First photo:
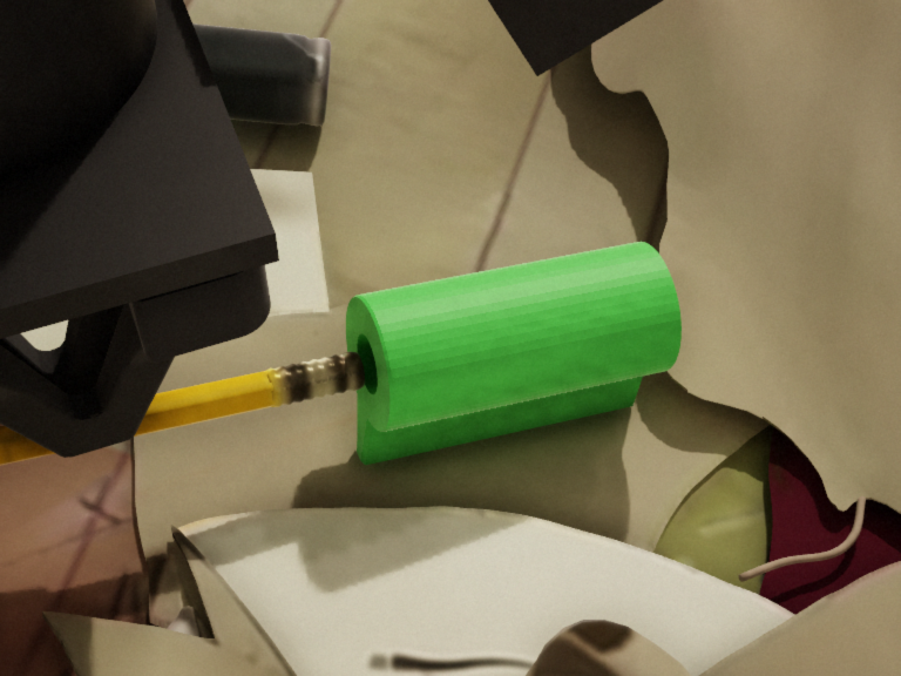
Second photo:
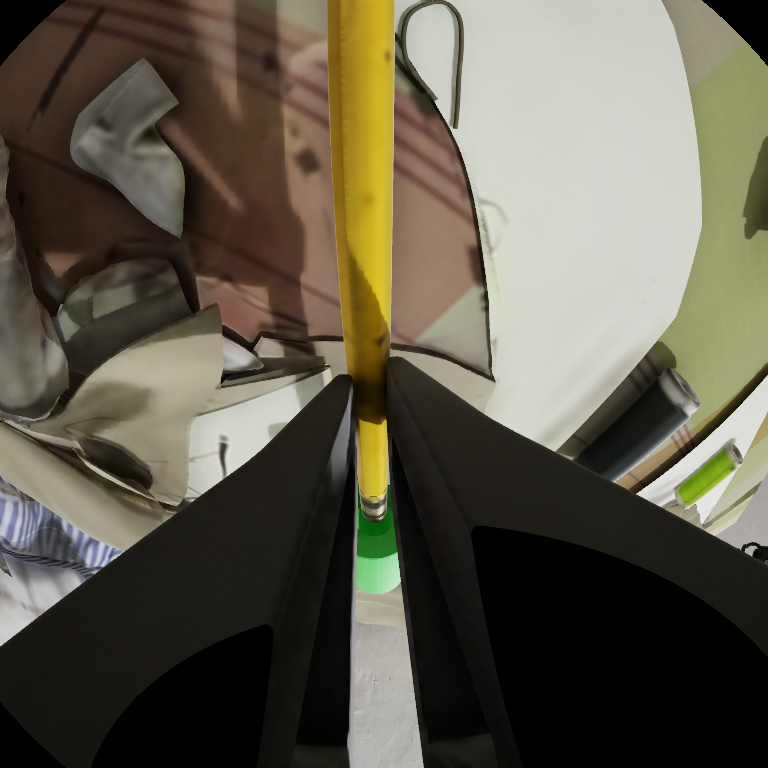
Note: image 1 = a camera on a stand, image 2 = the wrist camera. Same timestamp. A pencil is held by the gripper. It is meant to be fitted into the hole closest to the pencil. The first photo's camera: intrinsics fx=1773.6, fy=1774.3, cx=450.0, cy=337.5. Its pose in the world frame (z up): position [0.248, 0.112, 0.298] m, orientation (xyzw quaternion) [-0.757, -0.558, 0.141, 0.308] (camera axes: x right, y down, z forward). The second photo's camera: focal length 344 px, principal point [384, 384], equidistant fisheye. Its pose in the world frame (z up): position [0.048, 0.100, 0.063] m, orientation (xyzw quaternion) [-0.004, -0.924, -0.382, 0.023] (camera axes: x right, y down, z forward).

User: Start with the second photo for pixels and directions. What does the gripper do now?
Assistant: It's lined up and straight, so guide it straight in.
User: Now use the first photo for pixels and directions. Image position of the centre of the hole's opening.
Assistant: [367, 364]
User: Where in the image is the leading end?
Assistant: [359, 369]
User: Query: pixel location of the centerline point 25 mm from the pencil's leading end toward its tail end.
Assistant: [238, 395]
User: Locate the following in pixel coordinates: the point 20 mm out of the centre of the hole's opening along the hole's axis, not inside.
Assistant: [270, 383]
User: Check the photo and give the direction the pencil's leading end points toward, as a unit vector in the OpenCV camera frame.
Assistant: [0.93, -0.20, 0.31]
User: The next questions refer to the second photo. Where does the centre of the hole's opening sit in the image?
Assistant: [374, 518]
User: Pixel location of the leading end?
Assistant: [374, 512]
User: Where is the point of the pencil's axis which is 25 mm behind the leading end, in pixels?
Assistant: [372, 474]
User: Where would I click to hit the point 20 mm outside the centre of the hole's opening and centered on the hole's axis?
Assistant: [373, 491]
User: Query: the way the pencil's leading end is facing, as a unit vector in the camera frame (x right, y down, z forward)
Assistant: [0.00, 0.71, 0.70]
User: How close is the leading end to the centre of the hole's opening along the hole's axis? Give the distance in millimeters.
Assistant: 1 mm
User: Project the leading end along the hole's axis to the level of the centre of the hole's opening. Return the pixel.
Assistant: [374, 514]
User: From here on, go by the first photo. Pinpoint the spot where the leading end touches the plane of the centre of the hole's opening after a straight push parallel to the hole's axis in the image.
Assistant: [366, 368]
